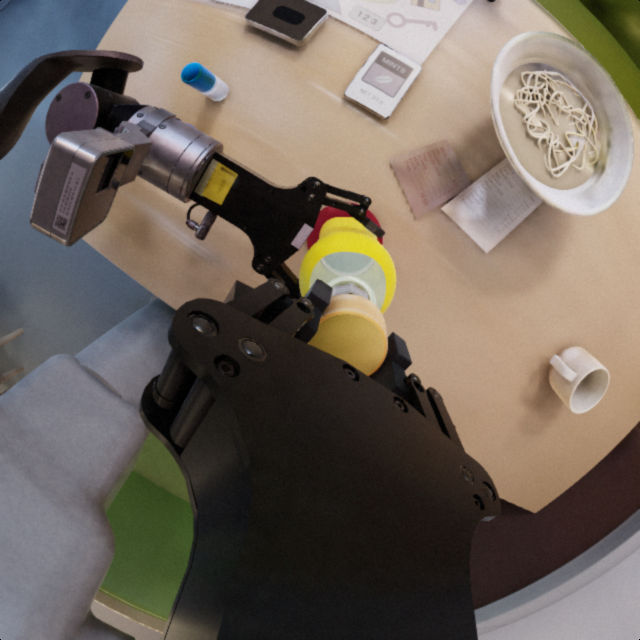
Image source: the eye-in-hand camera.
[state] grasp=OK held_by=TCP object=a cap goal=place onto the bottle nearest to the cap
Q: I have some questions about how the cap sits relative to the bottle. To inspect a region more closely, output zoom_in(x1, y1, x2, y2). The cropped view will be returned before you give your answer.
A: zoom_in(260, 220, 440, 400)
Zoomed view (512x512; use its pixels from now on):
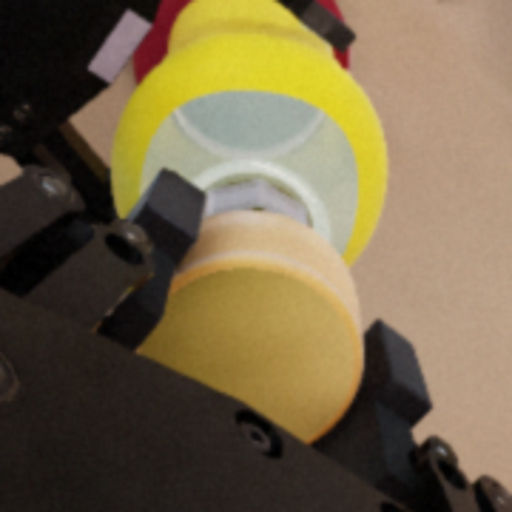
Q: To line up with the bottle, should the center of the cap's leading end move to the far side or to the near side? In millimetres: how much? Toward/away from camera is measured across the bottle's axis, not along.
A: far side, 6.1 mm
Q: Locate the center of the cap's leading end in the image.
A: x=248, y=312
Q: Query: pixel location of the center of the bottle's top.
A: x=248, y=266
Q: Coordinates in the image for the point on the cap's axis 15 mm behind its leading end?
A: x=246, y=362
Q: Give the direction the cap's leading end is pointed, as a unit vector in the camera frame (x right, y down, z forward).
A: [0.09, -0.40, 0.91]
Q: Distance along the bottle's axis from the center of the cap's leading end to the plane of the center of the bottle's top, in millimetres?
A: 32.6 mm
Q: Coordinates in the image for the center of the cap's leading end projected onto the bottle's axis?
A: x=246, y=349
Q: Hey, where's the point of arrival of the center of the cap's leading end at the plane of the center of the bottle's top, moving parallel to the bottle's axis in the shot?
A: x=249, y=235
